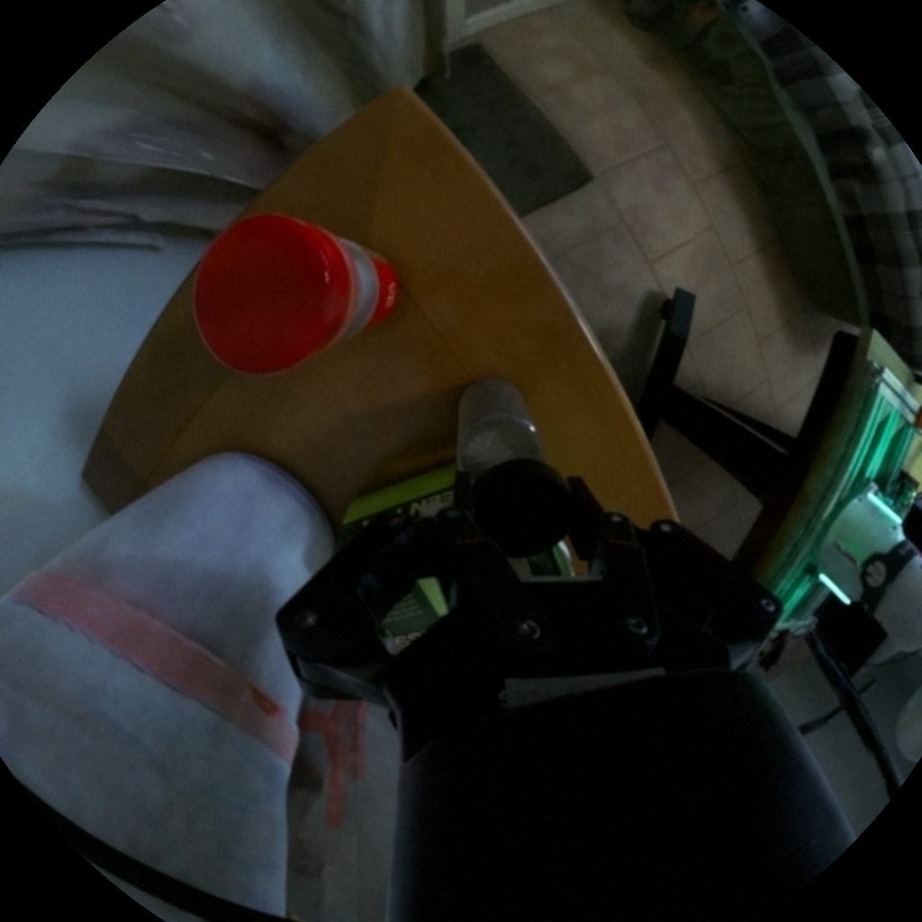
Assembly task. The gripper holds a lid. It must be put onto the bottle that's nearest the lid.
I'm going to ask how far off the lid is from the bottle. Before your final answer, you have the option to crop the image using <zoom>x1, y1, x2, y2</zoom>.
<zoom>410, 390, 610, 590</zoom>
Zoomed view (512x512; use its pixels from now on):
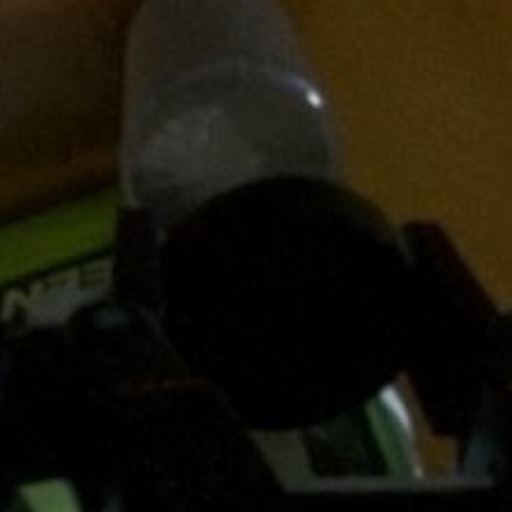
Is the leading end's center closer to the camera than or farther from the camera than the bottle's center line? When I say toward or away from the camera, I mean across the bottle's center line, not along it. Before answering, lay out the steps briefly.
Leading end at [280, 290], bottle at [235, 173]
Gap along the axis ≈ 24.5 mm
Pushed straight on, it lands at [265, 222]
Its miss has a component of 54.3 px farther from the camera
Scale that way ≈ 4.66 px/mm
Offset = 54.3 / 4.66 = 11.7 mm
=> Farther
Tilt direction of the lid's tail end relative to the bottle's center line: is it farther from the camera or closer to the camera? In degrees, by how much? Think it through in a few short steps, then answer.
If it were straight, the lid would be seen about 33° from end-on
It's seen about 37° from end-on
Its tail end leans 37 - 33 = 4° farther from the camera, so its leading end points closer to the camera
=> Farther, 4°
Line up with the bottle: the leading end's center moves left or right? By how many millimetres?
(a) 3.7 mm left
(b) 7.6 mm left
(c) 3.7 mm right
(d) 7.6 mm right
a
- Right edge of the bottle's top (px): [331, 152]
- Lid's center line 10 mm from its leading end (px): [288, 326]
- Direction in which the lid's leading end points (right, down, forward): [0.01, -0.49, 0.87]
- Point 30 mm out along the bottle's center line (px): [250, 253]
